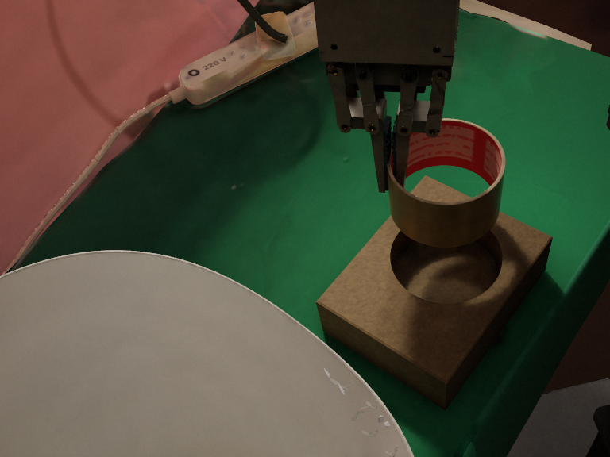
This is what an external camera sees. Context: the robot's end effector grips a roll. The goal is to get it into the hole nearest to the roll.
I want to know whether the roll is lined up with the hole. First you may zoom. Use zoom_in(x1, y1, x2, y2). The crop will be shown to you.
zoom_in(330, 140, 550, 360)
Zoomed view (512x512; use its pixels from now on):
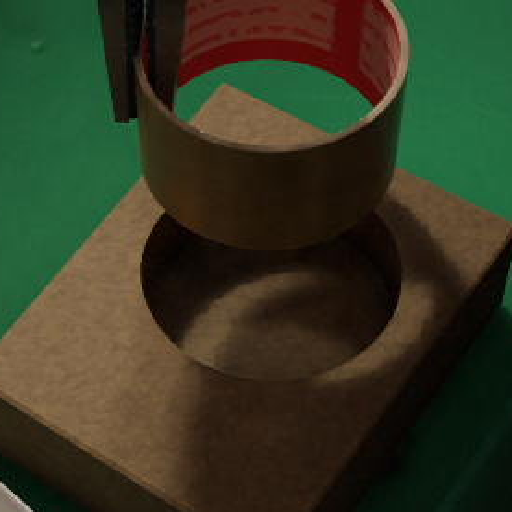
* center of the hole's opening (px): (269, 269)
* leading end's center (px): (266, 148)
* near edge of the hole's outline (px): (266, 380)
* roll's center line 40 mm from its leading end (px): (269, 66)
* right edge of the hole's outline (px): (402, 274)
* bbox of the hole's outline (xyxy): [141, 168, 401, 379]
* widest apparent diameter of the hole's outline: 261 px
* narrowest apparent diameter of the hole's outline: 212 px
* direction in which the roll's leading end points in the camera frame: [0.13, 0.60, 0.79]
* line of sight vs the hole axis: 34°
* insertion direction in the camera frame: [0.14, 0.59, 0.80]
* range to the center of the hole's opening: 57.2 cm
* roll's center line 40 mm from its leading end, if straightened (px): (268, 68)
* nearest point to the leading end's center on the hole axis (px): (271, 213)
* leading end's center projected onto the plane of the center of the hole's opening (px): (264, 206)

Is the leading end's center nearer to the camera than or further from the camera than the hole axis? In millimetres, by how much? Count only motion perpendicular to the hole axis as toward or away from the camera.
further, 25.6 mm

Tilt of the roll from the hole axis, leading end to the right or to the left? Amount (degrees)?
0°

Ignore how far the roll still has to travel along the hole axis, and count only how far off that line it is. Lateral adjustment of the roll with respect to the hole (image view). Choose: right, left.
Right

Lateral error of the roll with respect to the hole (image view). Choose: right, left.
Left
